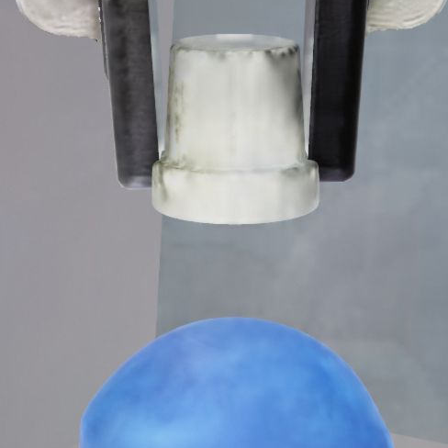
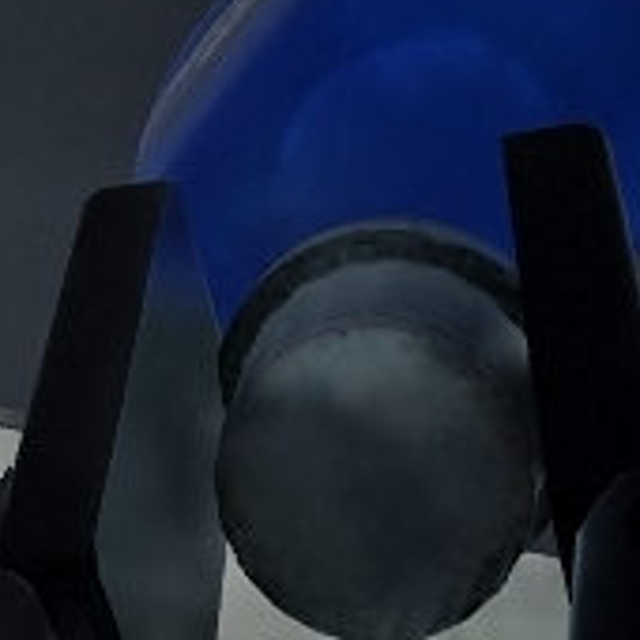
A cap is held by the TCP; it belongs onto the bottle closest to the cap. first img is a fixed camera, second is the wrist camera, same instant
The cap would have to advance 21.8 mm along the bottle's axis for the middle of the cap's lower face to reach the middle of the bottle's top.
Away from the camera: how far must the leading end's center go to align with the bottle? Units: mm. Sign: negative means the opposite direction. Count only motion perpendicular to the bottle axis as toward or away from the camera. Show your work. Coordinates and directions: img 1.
Leading end at (235, 204), bottle at (233, 325)
Gap along the axis ≈ 21.8 mm
Pushed straight on, it lands at (227, 339)
Its miss has a component of 14.4 px closer to the camera
Scale that way ≈ 2.03 px/mm
Offset = 14.4 / 2.03 = 7.1 mm
Answer: 7.1
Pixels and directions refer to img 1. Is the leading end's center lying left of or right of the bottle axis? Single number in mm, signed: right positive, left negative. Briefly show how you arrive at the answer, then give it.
Leading end at (235, 204), bottle at (233, 325)
Gap along the axis ≈ 21.8 mm
Pushed straight on, it lands at (227, 339)
Its miss has a component of 4.9 px left
Scale that way ≈ 6.32 px/mm
Offset = 4.9 / 6.32 = 0.8 mm
Answer: -0.8
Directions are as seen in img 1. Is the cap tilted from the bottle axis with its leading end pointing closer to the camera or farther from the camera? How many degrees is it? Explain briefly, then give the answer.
Leading end at (235, 204)
20 mm back along its center line: (235, 74)
If it were straight, that would be at (243, 75)
The difference has a component of 0.4 px farther from the camera
At about 1.2 px/mm, that's 0.4 / 1.2 = 0.3 mm
Its tail end leans asin(0.3 / 20) = 1° that way, so its leading end points closer to the camera
Answer: 1 degree closer
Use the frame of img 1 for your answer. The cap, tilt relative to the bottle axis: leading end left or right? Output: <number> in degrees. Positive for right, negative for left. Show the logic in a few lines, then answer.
Leading end at (235, 204)
20 mm back along its center line: (235, 74)
If it were straight, that would be at (243, 75)
The difference has a component of 8.1 px left
At about 6.69 px/mm, that's 8.1 / 6.69 = 1.2 mm
Its tail end leans asin(1.2 / 20) = 3° that way, so its leading end points right
Answer: 3
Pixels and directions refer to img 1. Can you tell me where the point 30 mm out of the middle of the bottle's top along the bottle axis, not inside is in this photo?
(244, 142)
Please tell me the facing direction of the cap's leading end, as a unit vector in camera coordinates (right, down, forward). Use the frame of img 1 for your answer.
[-0.01, 0.96, 0.26]
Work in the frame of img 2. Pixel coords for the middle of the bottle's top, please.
(396, 240)
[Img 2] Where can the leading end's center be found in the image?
(399, 392)
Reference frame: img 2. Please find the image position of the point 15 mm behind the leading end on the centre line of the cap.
(383, 446)
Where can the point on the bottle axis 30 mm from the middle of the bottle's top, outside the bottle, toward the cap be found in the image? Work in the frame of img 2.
(394, 316)
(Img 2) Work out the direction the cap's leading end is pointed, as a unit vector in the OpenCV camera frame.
[0.14, 0.00, 0.99]
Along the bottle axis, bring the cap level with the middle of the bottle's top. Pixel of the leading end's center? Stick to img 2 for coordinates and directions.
(400, 328)
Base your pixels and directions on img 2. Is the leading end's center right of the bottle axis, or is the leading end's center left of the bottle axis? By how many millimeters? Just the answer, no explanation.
0.3 mm right
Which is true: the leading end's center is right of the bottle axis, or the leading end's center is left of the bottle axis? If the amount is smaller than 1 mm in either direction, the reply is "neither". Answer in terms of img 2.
neither
